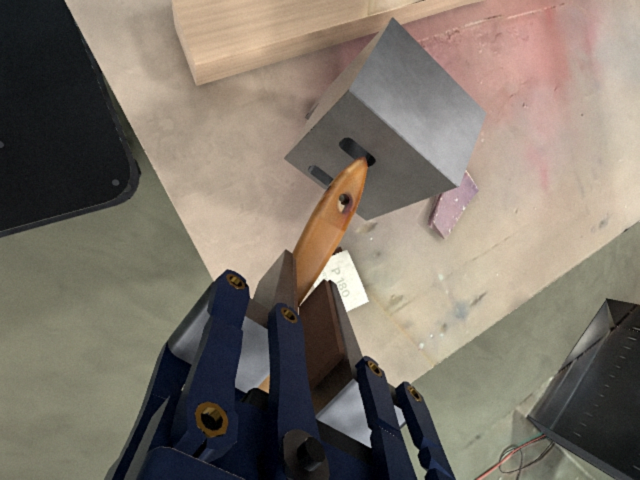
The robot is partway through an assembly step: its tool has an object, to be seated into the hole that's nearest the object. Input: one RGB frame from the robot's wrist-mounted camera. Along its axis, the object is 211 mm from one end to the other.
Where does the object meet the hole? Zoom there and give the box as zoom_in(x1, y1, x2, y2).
zoom_in(300, 100, 450, 250)
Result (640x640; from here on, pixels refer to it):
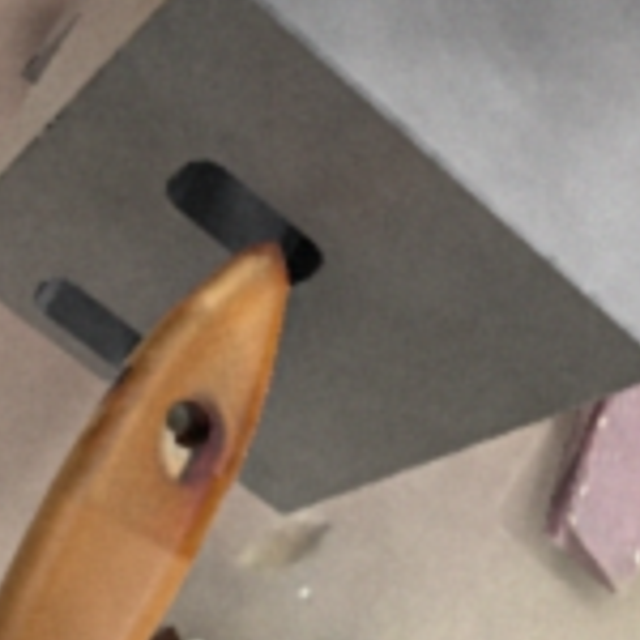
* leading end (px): [272, 246]
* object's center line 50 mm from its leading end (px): [107, 548]
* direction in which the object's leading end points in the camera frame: [0.45, -0.83, 0.35]
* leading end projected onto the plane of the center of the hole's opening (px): [278, 234]
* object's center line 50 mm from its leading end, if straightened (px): [114, 547]
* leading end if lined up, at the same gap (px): [237, 237]

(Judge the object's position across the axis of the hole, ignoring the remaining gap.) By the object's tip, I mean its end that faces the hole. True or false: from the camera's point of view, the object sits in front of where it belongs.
True

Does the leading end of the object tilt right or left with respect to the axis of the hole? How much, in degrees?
right, 1°

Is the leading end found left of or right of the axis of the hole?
right

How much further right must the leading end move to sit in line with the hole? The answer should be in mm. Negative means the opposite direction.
-5
